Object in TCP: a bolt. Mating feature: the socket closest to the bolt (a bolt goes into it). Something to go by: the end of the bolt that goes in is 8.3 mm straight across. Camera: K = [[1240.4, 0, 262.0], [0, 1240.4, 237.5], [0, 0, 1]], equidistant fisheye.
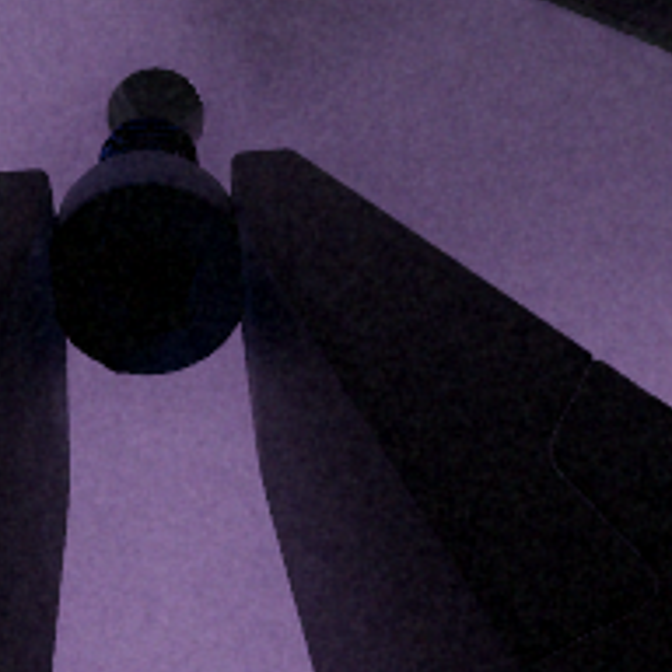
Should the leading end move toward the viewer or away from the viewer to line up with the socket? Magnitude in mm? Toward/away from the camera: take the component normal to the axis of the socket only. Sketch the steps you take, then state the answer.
Leading end at (148, 163), socket at (156, 115)
Gap along the axis ≈ 12.9 mm
Pushed straight in, it lands at (158, 122)
Its miss has a component of 5.4 px away from the viewer
Scale that way ≈ 10.32 px/mm
Offset = 5.4 / 10.32 = 0.5 mm
=> toward, 0.5 mm
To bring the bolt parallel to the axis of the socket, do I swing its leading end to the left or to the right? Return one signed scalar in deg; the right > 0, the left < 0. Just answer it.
3
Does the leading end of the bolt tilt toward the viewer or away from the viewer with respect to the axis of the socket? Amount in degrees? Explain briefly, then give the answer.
Leading end at (148, 163)
20 mm back along its center line: (144, 237)
If it were straight, that would be at (128, 250)
The difference has a component of 15.7 px toward the viewer
At about 13.66 px/mm, that's 15.7 / 13.66 = 1.1 mm
Its back end leans asin(1.1 / 20) = 3° that way, so its leading end points away from the viewer
=> away, 3 deg
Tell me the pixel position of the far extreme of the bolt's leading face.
(137, 209)
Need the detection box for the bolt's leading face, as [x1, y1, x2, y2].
[99, 114, 198, 210]
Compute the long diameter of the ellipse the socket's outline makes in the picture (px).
96 px
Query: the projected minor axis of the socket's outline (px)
92 px
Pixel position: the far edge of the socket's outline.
(145, 160)
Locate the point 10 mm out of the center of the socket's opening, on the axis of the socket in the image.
(148, 146)
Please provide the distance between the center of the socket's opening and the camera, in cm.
11.6 cm
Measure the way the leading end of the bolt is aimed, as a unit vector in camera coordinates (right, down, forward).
[-0.07, -0.31, 0.95]
